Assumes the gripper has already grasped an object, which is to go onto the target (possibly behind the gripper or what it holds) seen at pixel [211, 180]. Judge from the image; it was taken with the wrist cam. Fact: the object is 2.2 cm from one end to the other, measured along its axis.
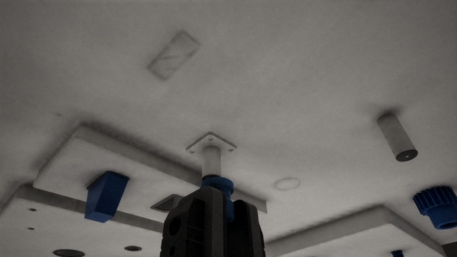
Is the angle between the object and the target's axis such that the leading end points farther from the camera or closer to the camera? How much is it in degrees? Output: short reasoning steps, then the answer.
If it were straight, the object would be seen about 62° from end-on
It's seen about 62° from end-on
Its tail end leans 62 - 62 = 0°
Answer: 0°
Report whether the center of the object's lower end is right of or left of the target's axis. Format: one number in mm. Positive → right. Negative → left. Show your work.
Leading end at x=217, y=184, target at x=211, y=180
Gap along the axis ≈ 0.4 mm
Pushed straight on, it lands at x=217, y=183
Its miss has a component of 5.2 px right
Scale that way ≈ 2.35 px/mm
Offset = 5.2 / 2.35 = 2.2 mm
Answer: 2.2
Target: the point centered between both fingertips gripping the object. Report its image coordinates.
x=216, y=219
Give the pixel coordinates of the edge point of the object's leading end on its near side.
x=217, y=176
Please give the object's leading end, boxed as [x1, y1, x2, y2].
[200, 176, 233, 192]
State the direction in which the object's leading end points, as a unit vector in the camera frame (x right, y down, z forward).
[-0.04, -0.77, 0.64]
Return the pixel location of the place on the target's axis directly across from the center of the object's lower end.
x=211, y=181
